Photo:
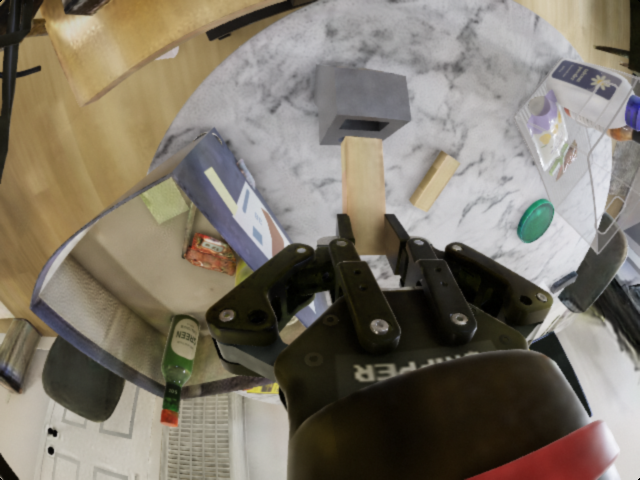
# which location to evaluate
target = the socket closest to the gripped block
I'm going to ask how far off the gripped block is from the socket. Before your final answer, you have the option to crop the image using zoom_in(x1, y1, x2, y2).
zoom_in(260, 40, 460, 240)
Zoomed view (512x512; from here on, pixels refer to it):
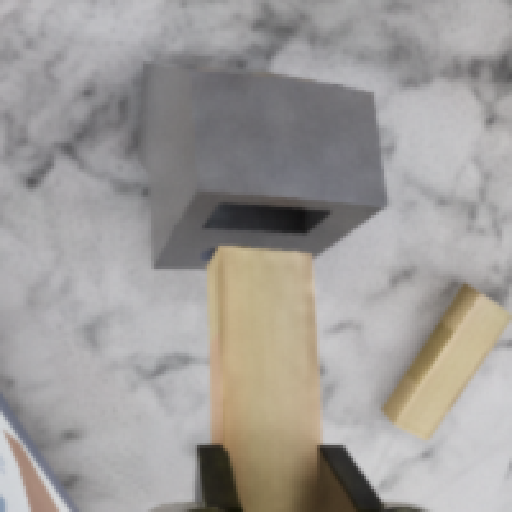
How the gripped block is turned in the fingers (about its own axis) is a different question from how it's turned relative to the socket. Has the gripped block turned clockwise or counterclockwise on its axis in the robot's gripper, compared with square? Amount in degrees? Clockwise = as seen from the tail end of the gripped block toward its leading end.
7 degrees clockwise
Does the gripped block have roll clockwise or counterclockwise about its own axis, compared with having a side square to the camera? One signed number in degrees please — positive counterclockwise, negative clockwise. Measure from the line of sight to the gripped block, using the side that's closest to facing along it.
-17
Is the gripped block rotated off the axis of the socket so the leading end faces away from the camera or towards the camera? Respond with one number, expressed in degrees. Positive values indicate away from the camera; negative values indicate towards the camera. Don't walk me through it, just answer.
6
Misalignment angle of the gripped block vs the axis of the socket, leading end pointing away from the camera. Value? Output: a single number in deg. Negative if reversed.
6
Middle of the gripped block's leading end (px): (258, 258)
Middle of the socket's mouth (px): (266, 219)
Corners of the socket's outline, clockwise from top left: (219, 202), (333, 211), (306, 234), (201, 228)
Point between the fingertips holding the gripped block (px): (266, 481)
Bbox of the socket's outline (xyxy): [201, 202, 333, 234]
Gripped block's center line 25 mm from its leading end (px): (263, 352)
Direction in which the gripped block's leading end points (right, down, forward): [-0.01, -1.00, 0.02]
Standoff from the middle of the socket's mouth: 11.0 mm
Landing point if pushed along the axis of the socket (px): (256, 219)
